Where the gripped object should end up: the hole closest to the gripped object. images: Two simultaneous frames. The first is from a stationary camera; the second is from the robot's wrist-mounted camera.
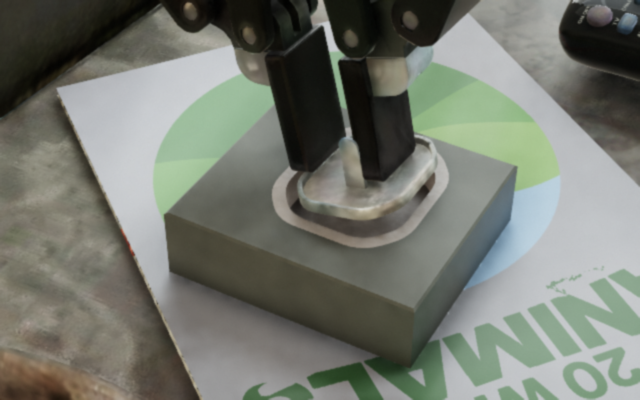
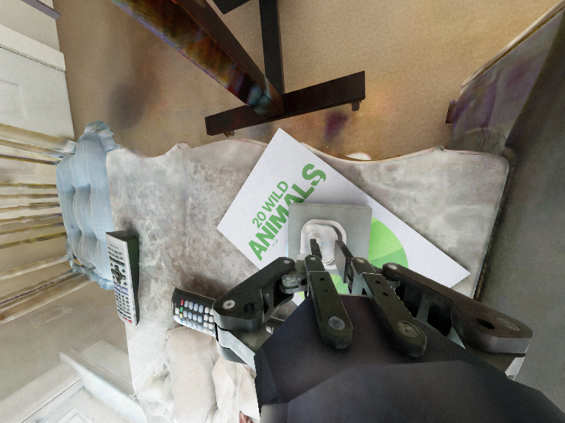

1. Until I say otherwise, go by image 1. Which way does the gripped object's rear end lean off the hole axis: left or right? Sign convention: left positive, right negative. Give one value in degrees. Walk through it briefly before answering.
Leading end at (368, 178)
10 mm back along its center line: (363, 148)
If it were straight, that would be at (369, 150)
The difference has a component of 6.9 px left
At about 3.64 px/mm, that's 6.9 / 3.64 = 1.9 mm
Its rear end leans asin(1.9 / 10) = 11° that way, so its leading end points right
Final answer: 11
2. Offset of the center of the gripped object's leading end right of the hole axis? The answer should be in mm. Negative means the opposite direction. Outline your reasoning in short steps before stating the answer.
Leading end at (368, 178), hole at (361, 183)
Gap along the axis ≈ 4.5 mm
Pushed straight in, it lands at (368, 190)
Its miss has a component of 7.5 px right
Scale that way ≈ 3.54 px/mm
Offset = 7.5 / 3.54 = 2.1 mm
Final answer: 2.1
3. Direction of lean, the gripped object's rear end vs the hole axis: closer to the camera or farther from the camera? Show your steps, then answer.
If it were straight, the gripped object would be seen about 51° from end-on
It's seen about 58° from end-on
Its rear end leans 58 - 51 = 7° farther from the camera, so its leading end points closer to the camera
Final answer: farther
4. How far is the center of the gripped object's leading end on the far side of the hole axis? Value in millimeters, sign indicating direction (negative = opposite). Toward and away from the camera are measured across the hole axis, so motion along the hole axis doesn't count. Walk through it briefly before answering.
Image 1: leading end at (368, 178), hole at (361, 183)
Image 2: leading end at (318, 244), hole at (322, 244)
Let g be the gap along the axis, d the offset away from image 1's camera, and s the offset to the right in image 1
s ≈ 2.1 mm
In image 1 it looks 1.6 mm out along the axis: 0.77 g + 0.64 d = 1.6
In image 2 it looks -3.5 mm across the axis (right is positive): 0.69 d - 0.72 s = -3.5
Solving: g = 4.5 mm, d = -2.9 mm
Final answer: -2.9
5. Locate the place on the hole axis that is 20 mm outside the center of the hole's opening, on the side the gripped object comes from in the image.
(362, 127)
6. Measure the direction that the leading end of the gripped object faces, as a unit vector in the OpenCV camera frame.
[0.18, 0.83, 0.53]
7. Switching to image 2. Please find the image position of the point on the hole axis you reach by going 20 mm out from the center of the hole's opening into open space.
(319, 252)
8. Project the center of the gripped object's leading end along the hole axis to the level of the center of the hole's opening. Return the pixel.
(319, 242)
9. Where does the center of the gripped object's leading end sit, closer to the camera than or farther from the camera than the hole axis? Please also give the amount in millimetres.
closer, 0.6 mm
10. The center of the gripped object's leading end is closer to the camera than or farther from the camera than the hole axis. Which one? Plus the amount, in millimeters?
closer, 0.6 mm
